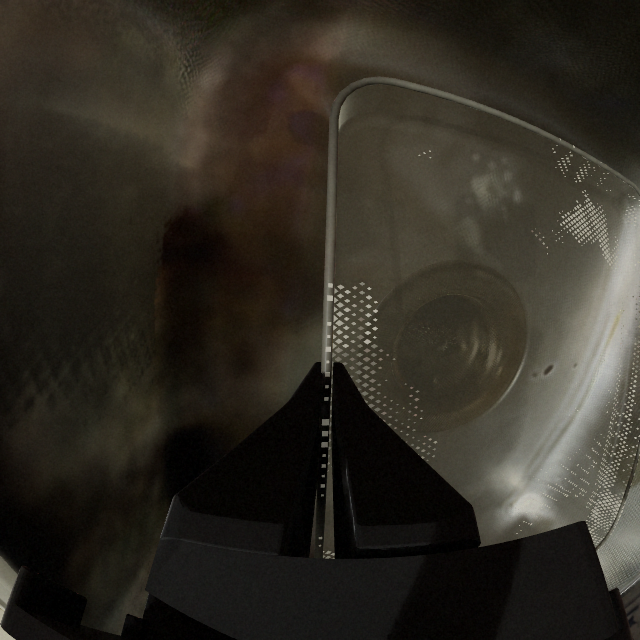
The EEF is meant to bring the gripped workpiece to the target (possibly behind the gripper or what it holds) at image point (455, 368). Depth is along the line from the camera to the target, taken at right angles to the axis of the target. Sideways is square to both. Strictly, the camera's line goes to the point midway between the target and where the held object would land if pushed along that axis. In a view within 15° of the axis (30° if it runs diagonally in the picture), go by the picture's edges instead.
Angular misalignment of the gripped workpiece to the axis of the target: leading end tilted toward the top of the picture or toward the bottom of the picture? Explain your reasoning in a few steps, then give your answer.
Leading end at (531,392)
20 mm back along its center line: (559,400)
If it were straight, that would be at (553,413)
The difference has a component of 13.0 px toward the top of the picture
At about 2.08 px/mm, that's 13.0 / 2.08 = 6.2 mm
Its back end leans asin(6.2 / 20) = 18° that way, so its leading end points toward the bottom of the picture
Answer: down
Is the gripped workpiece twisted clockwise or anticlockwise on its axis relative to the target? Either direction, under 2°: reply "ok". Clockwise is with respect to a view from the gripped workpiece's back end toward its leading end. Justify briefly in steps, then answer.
Across its leading end, its midline runs from (486,574) to (527,162)
Matched to the target, that would run from (471,579) to (541,169)
So it's rolled about 6° anticlockwise
Answer: anticlockwise
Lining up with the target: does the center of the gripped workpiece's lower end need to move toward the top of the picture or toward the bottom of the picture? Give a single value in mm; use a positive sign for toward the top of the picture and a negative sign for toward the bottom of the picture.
-21.7
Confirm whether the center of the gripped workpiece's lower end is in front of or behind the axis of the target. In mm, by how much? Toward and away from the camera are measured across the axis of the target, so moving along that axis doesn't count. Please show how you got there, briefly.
Leading end at (531,392), target at (455,368)
Gap along the axis ≈ 49.5 mm
Pushed straight in, it lands at (488,352)
Its miss has a component of 12.8 px away from the viewer
Scale that way ≈ 1.2 px/mm
Offset = 12.8 / 1.2 = 10.7 mm
Answer: 10.7 mm behind
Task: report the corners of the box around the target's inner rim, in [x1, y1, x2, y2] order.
[199, 42, 632, 535]
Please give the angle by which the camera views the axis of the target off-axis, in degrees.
38
